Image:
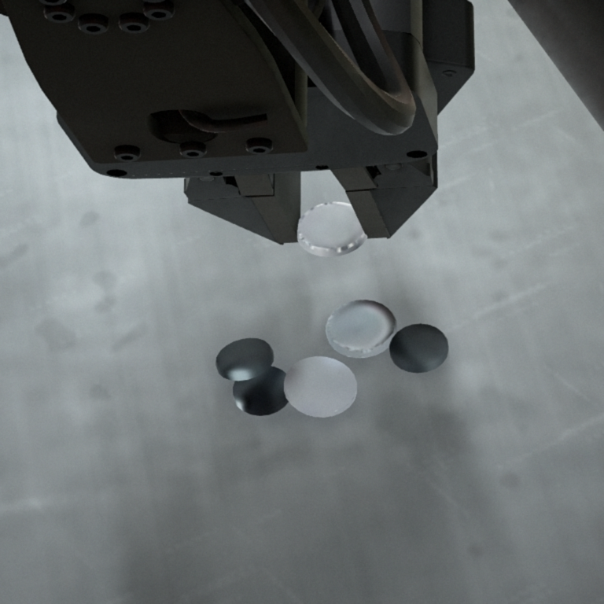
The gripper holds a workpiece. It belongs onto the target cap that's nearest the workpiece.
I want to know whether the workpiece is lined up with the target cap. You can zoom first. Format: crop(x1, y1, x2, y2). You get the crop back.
crop(240, 160, 480, 400)
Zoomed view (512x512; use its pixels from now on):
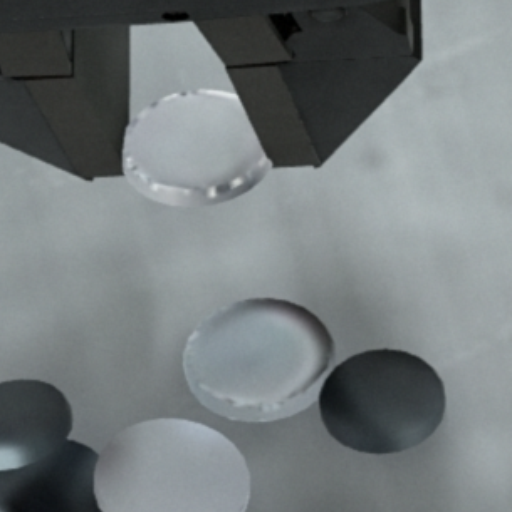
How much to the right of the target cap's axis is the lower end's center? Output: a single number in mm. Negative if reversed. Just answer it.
-4.4
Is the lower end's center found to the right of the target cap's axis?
no
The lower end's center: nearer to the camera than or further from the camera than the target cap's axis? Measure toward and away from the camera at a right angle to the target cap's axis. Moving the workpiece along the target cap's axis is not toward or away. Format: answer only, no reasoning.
further
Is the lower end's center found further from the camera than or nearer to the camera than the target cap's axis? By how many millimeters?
9.5 mm further
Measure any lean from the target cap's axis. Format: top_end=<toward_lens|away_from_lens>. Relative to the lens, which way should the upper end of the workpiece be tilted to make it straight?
top_end=toward_lens
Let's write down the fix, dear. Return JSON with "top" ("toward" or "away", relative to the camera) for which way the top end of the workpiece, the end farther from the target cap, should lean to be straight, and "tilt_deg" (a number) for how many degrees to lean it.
{"top": "toward", "tilt_deg": 4}
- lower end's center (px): (198, 154)
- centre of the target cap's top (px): (258, 350)
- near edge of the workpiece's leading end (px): (204, 206)
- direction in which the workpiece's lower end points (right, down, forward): [0.11, 0.72, 0.69]
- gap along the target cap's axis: 26.9 mm
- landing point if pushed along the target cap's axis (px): (217, 299)
